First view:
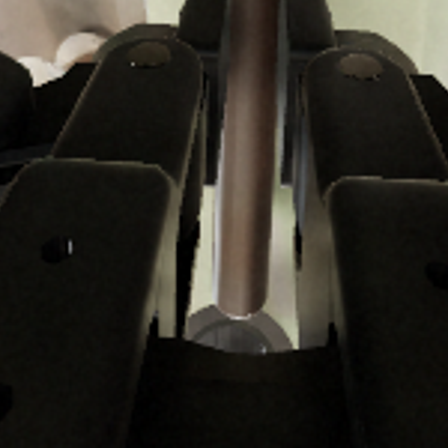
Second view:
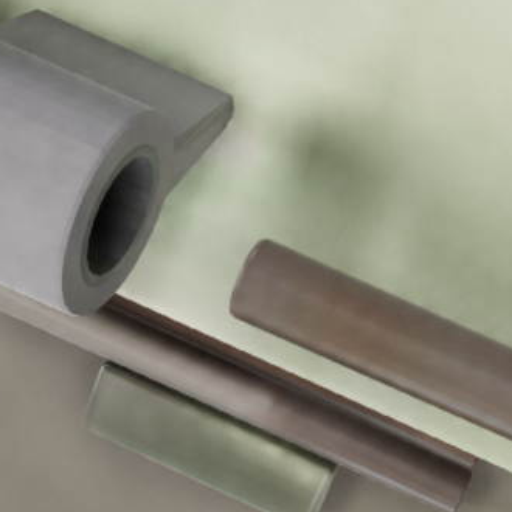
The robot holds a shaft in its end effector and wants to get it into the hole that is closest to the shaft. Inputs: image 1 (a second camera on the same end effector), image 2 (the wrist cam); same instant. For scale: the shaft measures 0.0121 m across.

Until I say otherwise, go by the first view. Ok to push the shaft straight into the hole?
Yes. It's lined up and straight, so push it straight in.
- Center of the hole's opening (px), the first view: (229, 366)
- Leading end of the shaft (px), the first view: (239, 293)
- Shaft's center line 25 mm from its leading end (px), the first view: (243, 192)
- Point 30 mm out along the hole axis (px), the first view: (231, 253)
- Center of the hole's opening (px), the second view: (121, 216)
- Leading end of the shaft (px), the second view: (245, 275)
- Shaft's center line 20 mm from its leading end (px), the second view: (375, 333)
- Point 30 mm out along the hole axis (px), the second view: (320, 305)
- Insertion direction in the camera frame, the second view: [-0.91, -0.41, 0.01]
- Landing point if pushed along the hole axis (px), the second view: (125, 221)
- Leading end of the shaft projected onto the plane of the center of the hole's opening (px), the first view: (238, 361)
